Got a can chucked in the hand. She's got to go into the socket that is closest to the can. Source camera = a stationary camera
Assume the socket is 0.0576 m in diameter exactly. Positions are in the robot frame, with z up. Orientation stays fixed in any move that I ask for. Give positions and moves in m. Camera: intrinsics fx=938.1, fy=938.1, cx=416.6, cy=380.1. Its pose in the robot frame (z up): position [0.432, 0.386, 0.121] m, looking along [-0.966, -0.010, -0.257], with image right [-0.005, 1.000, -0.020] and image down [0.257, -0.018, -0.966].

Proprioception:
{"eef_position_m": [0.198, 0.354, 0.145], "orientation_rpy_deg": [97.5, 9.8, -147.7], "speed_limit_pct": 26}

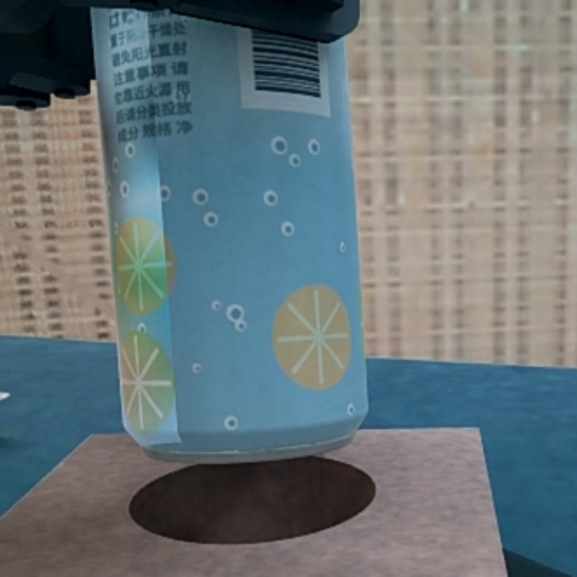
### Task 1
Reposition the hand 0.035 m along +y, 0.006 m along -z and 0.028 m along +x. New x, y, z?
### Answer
[0.226, 0.389, 0.139]
